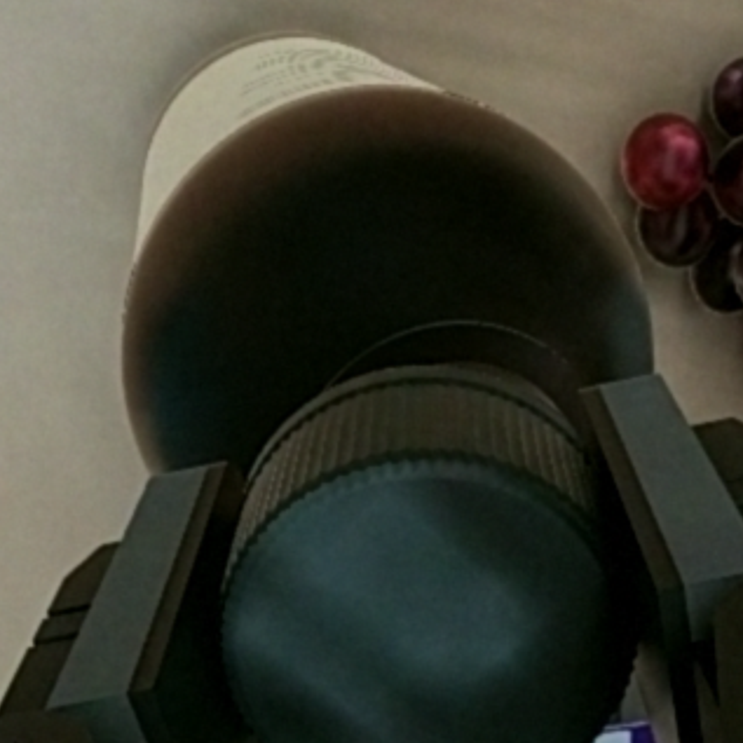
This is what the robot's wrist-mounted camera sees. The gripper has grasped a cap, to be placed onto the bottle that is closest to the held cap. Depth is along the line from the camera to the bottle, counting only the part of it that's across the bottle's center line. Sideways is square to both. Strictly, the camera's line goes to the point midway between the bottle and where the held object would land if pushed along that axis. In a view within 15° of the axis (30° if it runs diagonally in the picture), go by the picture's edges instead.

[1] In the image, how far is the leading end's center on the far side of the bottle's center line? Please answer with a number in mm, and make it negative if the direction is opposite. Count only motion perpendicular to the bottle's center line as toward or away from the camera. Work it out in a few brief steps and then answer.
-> Leading end at [427, 546], bottle at [455, 485]
Gap along the axis ≈ 20.7 mm
Pushed straight on, it lands at [388, 458]
Its miss has a component of 53.9 px to the near side
Scale that way ≈ 9.48 px/mm
Offset = 53.9 / 9.48 = 5.7 mm
Answer: -5.7
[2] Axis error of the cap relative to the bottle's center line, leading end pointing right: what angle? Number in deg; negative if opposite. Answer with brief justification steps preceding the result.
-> Leading end at [427, 546]
10 mm back along its center line: [428, 604]
If it were straight, that would be at [451, 601]
The difference has a component of 22.1 px left
At about 13.27 px/mm, that's 22.1 / 13.27 = 1.7 mm
Its back end leans asin(1.7 / 10) = 10° that way, so its leading end points right
Answer: 10
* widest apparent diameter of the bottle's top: 324 px
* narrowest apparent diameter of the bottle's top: 295 px
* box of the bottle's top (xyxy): [292, 325, 610, 626]
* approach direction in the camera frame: [-0.22, -0.46, 0.86]
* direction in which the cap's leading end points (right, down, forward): [-0.05, -0.49, 0.87]
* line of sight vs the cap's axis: 26 deg
